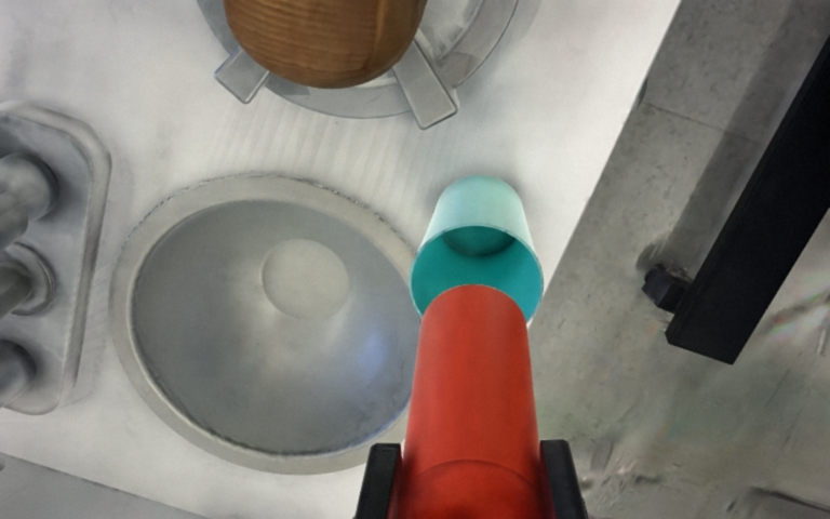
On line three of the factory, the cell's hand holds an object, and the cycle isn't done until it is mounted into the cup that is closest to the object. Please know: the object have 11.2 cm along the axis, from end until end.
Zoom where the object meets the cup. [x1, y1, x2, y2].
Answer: [310, 109, 720, 519]
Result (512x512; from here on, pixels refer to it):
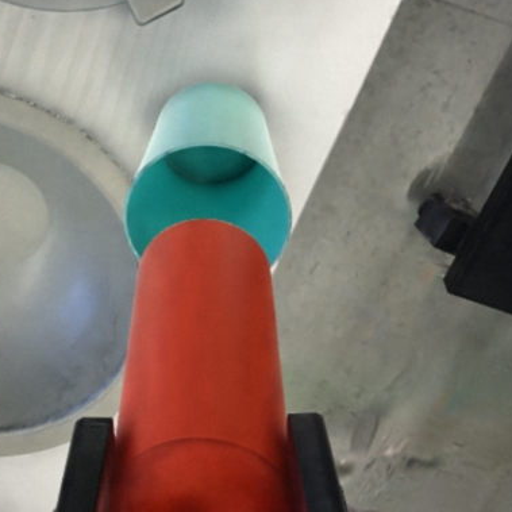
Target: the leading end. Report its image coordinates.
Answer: (204, 274)
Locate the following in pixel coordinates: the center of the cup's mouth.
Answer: (206, 220)
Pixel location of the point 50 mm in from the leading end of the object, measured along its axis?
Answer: (202, 396)
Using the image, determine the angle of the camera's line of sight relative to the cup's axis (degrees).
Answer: 27 deg
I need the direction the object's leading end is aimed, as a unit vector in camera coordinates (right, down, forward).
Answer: [0.07, -0.45, 0.89]
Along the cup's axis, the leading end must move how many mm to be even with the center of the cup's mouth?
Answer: 32.7 mm
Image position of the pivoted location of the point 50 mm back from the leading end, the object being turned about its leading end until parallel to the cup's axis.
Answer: (198, 391)
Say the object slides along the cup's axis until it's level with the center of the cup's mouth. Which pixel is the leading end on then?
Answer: (207, 217)
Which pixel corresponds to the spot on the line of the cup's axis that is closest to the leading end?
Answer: (203, 277)
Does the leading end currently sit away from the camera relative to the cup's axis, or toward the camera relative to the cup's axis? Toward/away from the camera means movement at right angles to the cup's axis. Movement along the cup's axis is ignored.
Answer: toward
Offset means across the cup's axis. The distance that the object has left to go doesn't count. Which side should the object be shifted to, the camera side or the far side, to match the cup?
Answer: The far side, 1.1 mm.
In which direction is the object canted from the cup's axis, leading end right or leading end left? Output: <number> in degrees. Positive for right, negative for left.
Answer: -1
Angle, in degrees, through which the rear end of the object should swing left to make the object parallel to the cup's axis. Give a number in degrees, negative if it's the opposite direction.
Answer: +1
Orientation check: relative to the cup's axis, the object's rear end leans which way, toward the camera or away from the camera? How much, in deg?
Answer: away, 2 deg
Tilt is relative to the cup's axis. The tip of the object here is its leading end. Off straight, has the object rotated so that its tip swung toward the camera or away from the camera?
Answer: Toward the camera
